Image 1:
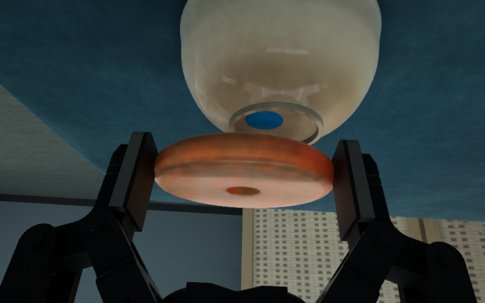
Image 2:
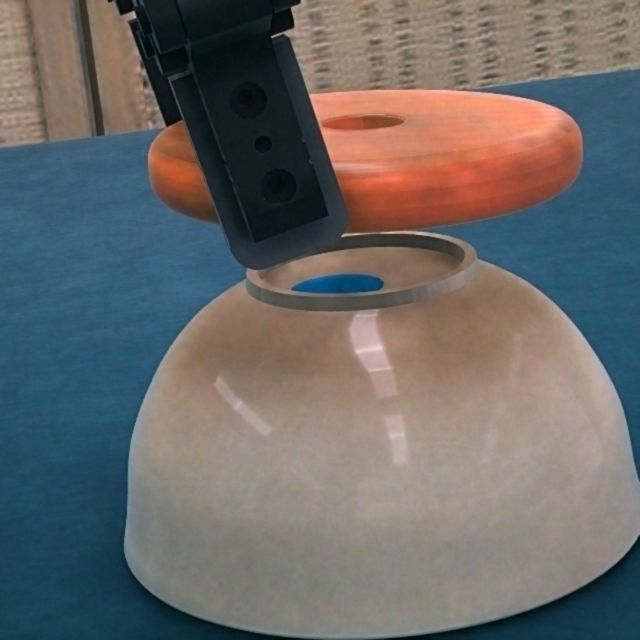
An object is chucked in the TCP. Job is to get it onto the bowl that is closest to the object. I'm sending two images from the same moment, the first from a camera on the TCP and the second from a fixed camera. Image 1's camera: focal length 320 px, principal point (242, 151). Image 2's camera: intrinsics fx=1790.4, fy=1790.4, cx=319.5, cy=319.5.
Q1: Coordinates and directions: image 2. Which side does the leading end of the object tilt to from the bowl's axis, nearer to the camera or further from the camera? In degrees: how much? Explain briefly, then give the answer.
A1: Leading end at (366, 187)
10 mm back along its center line: (364, 140)
If it were straight, that would be at (362, 140)
The difference has a component of 0.2 px further from the camera
At about 1.03 px/mm, that's 0.2 / 1.03 = 0.2 mm
Its back end leans asin(0.2 / 10) = 1° that way, so its leading end points nearer to the camera
Final answer: Nearer, 1°

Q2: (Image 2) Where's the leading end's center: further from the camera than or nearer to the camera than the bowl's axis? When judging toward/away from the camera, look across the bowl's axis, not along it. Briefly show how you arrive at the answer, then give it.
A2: Image 2: leading end at (366, 187), bowl at (360, 261)
Image 1: leading end at (244, 165), bowl at (275, 132)
Let g be the gap along the axis, d the offset away from image 2's camera, and s the offset to the right in image 2
s ≈ 2.4 mm
In image 2 it looks 15.1 mm out along the axis: 0.96 g + 0.27 d = 15.1
In image 1 it looks -15.4 mm across the axis (right is positive): 0.96 d - 0.26 s = -15.4
Solving: g = 20.1 mm, d = -15.4 mm
Final answer: Nearer

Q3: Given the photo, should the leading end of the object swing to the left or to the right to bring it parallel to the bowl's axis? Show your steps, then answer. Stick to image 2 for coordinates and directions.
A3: Leading end at (366, 187)
10 mm back along its center line: (364, 140)
If it were straight, that would be at (362, 140)
The difference has a component of 2.0 px to the right
At about 4.89 px/mm, that's 2.0 / 4.89 = 0.4 mm
Its back end leans asin(0.4 / 10) = 2° that way, so its leading end points to the left
Final answer: Right
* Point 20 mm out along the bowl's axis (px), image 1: (274, 167)
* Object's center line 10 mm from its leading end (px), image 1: (243, 184)
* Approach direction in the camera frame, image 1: [0.06, -0.91, 0.41]
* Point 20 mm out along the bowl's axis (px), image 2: (353, 172)
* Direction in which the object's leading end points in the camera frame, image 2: [0.05, 0.96, 0.28]
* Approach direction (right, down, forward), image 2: [0.09, 0.95, 0.30]
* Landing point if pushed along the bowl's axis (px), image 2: (373, 280)
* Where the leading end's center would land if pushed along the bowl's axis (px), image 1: (246, 130)

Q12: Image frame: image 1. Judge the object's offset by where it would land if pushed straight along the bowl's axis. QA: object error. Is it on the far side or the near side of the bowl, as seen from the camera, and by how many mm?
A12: Near side, 0.9 mm

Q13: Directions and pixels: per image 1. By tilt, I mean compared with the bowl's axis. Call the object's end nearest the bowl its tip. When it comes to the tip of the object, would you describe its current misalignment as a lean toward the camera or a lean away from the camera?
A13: Toward
